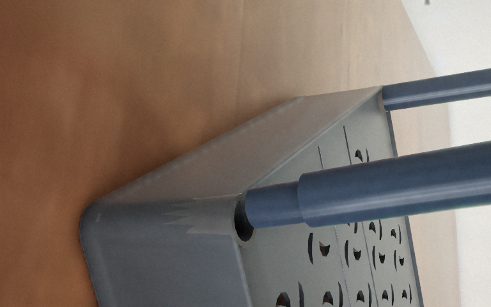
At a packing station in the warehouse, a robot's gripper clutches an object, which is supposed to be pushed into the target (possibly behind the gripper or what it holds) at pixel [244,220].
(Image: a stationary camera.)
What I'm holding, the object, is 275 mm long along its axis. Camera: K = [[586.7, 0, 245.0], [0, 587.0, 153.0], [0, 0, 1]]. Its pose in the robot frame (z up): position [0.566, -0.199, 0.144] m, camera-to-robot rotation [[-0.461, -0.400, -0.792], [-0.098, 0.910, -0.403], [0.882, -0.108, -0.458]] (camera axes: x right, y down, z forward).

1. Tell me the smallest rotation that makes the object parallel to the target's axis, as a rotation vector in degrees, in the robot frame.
[-3, -3, 0]
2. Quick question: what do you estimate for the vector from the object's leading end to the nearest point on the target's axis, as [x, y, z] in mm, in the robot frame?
[-2.0, 2.9, 0.0]
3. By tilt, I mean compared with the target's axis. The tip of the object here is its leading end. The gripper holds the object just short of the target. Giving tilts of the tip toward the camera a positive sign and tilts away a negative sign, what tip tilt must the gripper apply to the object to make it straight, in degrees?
+2°
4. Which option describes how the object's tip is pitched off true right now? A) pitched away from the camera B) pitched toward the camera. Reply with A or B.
A
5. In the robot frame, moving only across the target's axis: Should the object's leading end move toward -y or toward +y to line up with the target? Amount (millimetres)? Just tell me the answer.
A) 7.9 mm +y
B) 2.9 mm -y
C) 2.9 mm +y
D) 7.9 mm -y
C
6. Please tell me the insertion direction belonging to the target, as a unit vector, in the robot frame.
[0.00, 0.00, -1.00]
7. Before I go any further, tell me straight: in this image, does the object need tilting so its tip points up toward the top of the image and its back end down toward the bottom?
Yes
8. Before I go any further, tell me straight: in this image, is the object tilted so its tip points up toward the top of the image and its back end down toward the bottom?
No
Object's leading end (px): (255, 208)
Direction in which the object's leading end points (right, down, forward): [-0.86, 0.18, 0.48]
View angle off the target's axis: 62 degrees
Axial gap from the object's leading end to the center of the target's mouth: 4.5 mm
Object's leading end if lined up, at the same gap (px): (257, 219)
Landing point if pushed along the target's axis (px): (242, 209)
